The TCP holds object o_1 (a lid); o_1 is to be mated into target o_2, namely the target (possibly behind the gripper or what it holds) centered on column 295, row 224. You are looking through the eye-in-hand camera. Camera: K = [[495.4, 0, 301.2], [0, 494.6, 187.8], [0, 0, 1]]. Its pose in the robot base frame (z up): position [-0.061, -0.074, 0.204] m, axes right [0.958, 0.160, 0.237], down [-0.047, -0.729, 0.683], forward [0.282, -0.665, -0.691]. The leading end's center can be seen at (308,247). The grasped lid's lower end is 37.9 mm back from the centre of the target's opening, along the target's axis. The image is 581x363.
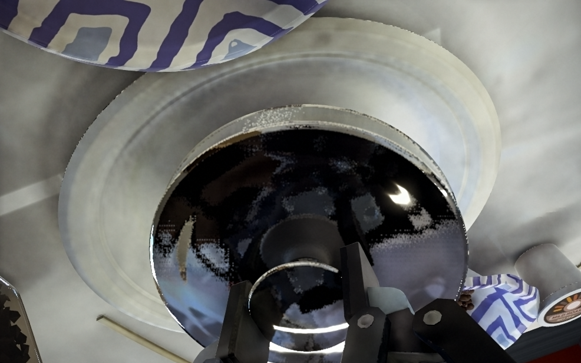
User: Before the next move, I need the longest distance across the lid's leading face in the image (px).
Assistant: 302
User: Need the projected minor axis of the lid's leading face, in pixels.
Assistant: 250
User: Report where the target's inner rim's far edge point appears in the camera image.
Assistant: (324,314)
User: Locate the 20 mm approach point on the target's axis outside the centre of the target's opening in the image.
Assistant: (304,253)
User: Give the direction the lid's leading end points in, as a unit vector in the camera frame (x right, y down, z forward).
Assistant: [0.04, -0.47, 0.88]
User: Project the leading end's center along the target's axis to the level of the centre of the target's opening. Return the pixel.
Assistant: (288,187)
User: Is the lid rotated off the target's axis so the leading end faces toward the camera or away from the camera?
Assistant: Away
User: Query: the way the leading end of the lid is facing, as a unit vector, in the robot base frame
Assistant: [0.31, -0.24, -0.92]
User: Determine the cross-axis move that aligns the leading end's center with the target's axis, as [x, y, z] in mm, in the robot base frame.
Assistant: [7.4, -26.8, 0.0]
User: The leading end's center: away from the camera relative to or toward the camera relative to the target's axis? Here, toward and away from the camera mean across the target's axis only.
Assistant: Toward
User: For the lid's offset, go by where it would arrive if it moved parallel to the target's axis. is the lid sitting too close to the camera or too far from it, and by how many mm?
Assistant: too close to the camera, 28 mm
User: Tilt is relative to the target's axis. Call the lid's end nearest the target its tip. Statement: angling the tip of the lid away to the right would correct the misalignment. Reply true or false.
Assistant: false
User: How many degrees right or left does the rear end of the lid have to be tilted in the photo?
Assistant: 12° right.
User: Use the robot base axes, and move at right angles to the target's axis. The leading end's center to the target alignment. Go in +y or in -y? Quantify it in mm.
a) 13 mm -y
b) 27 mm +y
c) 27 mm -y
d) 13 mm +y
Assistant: c
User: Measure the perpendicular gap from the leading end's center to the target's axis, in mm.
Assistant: 28
